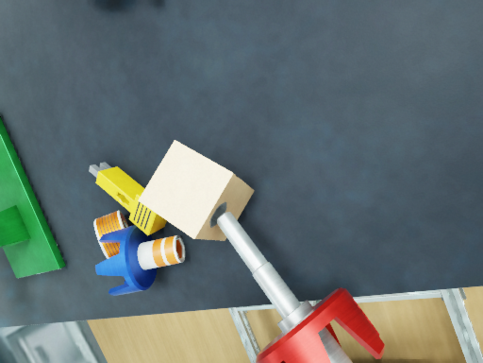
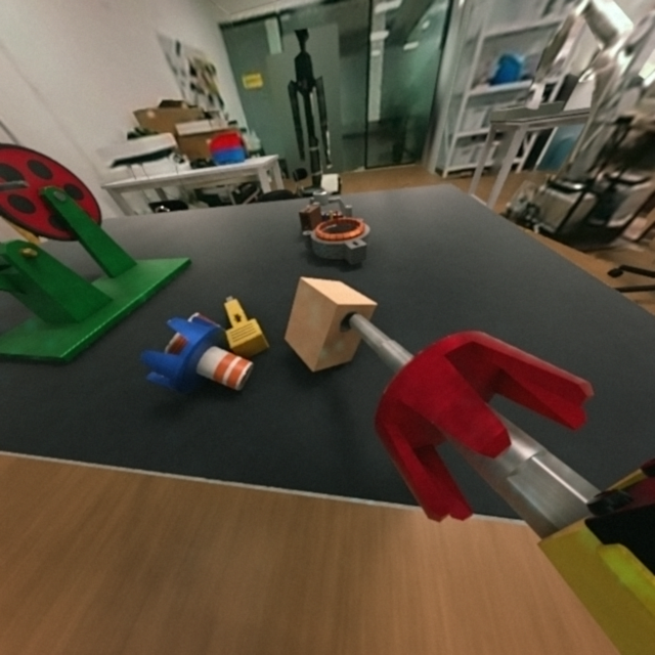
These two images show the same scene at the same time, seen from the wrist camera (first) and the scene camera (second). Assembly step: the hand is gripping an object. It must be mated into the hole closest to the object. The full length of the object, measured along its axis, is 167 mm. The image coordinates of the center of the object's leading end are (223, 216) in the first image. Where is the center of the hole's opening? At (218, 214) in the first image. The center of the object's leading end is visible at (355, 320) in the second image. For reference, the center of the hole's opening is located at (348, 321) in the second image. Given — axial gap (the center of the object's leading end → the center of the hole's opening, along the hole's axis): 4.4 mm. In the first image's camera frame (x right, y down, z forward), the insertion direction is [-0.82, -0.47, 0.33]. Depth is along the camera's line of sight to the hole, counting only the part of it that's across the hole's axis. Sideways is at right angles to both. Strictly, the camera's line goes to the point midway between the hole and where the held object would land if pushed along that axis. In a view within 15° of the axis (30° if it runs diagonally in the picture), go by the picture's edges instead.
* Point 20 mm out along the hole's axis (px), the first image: (245, 231)
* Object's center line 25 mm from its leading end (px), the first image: (247, 249)
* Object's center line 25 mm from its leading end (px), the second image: (374, 337)
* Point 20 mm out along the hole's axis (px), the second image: (368, 337)
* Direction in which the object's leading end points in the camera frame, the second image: [-0.34, -0.45, 0.83]
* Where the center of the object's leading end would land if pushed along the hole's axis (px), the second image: (351, 317)
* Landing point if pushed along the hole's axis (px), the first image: (217, 212)
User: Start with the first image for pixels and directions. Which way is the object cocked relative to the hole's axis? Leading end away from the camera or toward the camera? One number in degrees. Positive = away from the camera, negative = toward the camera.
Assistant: 3
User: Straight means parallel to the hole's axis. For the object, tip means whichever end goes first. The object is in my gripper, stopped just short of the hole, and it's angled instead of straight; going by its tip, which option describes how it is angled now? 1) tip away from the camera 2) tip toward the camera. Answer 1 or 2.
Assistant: 1
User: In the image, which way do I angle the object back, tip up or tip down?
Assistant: Tip down
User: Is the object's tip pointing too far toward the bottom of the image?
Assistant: No
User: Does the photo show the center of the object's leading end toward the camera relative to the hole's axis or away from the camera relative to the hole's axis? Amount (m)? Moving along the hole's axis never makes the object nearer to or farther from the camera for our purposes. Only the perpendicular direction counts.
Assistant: 0.0036 m toward
